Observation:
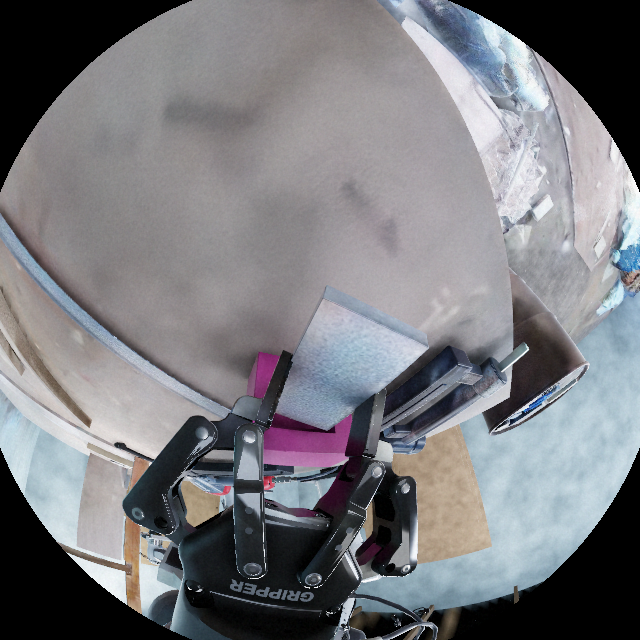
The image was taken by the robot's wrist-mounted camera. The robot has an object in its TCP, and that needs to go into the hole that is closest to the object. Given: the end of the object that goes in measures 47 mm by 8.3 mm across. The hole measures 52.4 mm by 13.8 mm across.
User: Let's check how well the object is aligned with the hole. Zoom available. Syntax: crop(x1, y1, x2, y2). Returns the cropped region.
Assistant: crop(190, 250, 400, 460)
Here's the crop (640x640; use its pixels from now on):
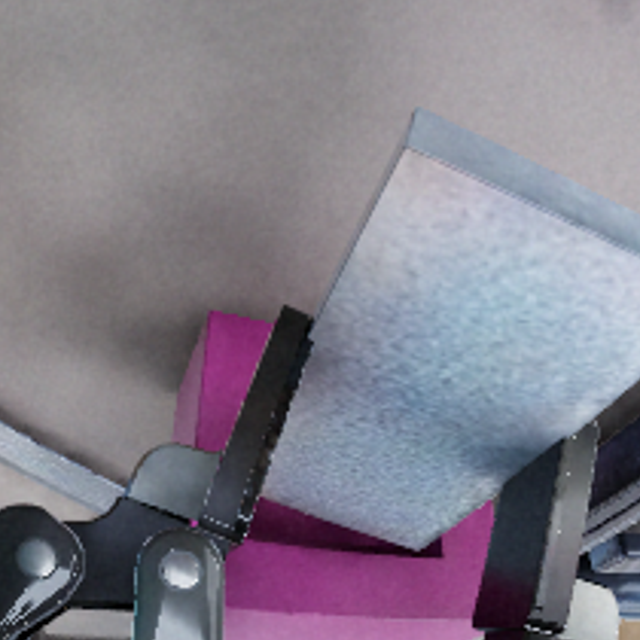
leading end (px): [331, 506]
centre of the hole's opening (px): [345, 526]
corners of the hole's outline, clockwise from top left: [241, 486], [438, 511], [443, 559], [239, 539]
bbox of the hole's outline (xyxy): [239, 486, 443, 559]
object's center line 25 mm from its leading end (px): [366, 468]
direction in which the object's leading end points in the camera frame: [-0.36, 0.64, 0.67]
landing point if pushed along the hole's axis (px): [321, 517]
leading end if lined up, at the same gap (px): [356, 515]

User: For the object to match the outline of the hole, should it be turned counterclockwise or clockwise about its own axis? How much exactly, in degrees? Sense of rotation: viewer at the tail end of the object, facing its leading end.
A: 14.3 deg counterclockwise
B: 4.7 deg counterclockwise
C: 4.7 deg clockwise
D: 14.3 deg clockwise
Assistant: A

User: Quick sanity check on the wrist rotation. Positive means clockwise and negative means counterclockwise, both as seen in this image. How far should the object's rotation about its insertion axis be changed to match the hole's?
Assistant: -14.3°

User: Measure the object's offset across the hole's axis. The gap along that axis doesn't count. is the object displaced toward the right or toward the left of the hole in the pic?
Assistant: toward the left

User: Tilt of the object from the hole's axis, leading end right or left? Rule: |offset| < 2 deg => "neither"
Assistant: right

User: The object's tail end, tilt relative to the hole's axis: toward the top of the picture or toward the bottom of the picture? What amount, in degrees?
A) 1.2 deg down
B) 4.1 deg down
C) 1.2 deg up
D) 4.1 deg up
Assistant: B

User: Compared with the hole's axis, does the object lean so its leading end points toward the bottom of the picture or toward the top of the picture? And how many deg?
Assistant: 4.1 deg up
